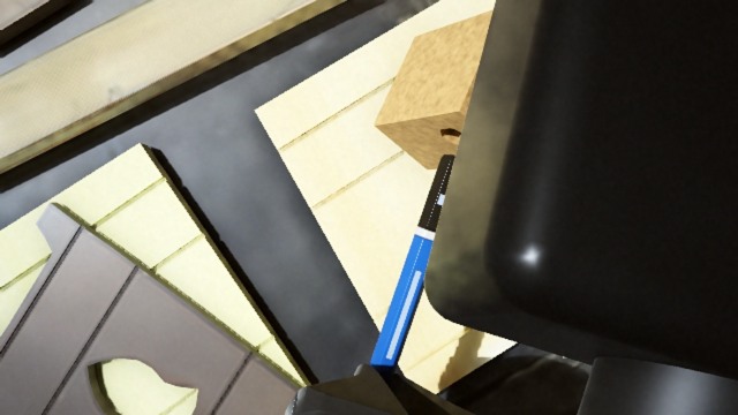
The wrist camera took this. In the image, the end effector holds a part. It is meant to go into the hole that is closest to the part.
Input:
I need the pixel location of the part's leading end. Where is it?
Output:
(455, 155)

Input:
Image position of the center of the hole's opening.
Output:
(453, 136)

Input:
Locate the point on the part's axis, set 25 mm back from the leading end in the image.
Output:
(427, 236)

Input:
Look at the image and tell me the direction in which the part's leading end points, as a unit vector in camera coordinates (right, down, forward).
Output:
[0.32, -0.95, -0.05]

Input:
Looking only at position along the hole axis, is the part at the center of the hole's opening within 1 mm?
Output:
No

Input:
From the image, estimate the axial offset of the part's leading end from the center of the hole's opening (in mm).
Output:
8.9

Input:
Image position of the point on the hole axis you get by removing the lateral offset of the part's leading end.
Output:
(443, 160)

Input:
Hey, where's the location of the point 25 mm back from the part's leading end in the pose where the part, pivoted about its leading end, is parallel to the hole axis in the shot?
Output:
(424, 231)

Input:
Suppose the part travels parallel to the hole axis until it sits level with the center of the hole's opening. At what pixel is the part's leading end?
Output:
(466, 130)

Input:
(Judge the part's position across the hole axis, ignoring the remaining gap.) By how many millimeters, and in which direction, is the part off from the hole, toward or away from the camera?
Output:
6.4 mm toward the camera

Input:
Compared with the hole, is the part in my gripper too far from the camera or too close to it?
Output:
It's too close to the camera.

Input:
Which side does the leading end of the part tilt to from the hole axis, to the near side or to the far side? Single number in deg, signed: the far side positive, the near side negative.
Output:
-20
